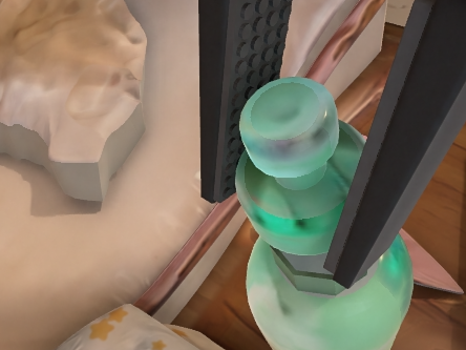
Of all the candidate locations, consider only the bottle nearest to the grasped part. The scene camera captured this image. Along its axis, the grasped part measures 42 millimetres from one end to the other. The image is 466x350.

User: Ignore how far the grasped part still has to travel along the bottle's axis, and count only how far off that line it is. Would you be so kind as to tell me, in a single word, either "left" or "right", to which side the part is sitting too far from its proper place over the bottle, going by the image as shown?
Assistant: left
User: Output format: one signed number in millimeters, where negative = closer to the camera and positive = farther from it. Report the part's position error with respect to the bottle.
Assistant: 8.2
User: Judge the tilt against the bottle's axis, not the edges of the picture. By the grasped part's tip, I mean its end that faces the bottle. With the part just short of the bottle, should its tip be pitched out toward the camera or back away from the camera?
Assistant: Out toward the camera
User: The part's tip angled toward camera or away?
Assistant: away
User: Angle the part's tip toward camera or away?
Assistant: toward
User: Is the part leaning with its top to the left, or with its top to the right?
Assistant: Top to the left
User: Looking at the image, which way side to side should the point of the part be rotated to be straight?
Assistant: Left
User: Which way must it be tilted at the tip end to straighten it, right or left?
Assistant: left
